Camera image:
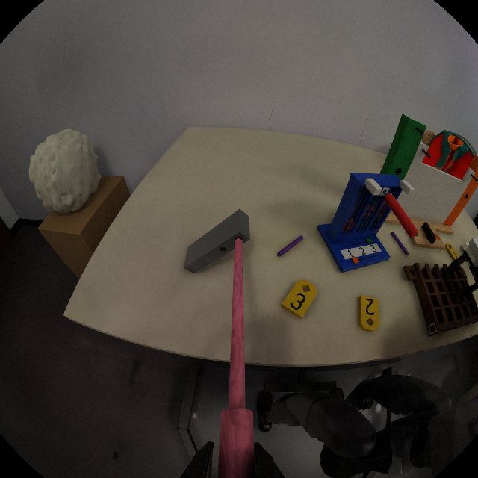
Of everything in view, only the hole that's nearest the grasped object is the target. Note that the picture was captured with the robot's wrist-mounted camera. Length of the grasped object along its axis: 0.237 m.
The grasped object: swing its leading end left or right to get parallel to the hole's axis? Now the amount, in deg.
Right, 0.3°
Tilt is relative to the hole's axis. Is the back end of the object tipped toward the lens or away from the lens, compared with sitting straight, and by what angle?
Toward the lens, 19.8°
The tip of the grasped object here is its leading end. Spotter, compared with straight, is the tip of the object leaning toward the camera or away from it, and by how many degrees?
Away from the camera, 19.8°
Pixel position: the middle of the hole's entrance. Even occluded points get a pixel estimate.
(238, 239)
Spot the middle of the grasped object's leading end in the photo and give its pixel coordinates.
(238, 239)
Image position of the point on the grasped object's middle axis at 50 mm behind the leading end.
(238, 262)
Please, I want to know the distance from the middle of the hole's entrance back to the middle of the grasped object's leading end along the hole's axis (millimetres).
1.1 mm
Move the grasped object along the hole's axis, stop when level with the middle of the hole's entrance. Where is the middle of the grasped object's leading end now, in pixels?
(238, 238)
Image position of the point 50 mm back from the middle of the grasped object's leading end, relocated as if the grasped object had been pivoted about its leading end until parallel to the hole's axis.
(237, 273)
